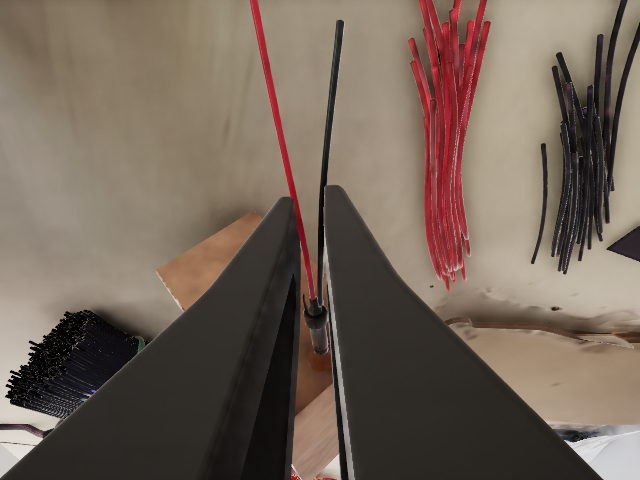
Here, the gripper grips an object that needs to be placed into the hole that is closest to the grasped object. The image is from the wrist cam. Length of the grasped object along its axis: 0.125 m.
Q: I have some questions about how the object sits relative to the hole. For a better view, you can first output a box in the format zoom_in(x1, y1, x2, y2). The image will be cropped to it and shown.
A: zoom_in(240, 260, 380, 400)
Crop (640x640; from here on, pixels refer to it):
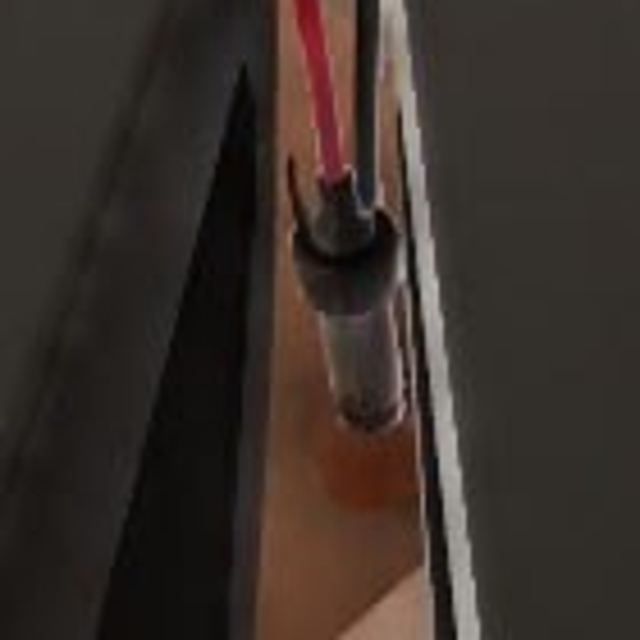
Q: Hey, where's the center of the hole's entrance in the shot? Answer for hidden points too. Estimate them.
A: (378, 454)
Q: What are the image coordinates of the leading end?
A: (372, 416)
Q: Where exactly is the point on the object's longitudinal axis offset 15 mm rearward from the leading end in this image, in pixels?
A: (345, 227)
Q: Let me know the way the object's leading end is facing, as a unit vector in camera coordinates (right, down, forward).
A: [0.09, 0.80, 0.59]
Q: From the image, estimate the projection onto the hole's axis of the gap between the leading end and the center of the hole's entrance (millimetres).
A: 2.8
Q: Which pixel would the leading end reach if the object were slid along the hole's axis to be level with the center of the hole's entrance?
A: (377, 439)
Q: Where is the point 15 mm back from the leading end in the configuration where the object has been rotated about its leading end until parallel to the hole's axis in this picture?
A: (341, 275)
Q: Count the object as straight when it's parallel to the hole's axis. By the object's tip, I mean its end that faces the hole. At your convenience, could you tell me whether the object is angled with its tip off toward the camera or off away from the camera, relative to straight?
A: Toward
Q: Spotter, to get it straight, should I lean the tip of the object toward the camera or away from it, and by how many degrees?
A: Away from the camera, 11°
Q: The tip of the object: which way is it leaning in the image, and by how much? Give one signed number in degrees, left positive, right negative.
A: 3°
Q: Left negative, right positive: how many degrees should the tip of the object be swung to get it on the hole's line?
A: 3°
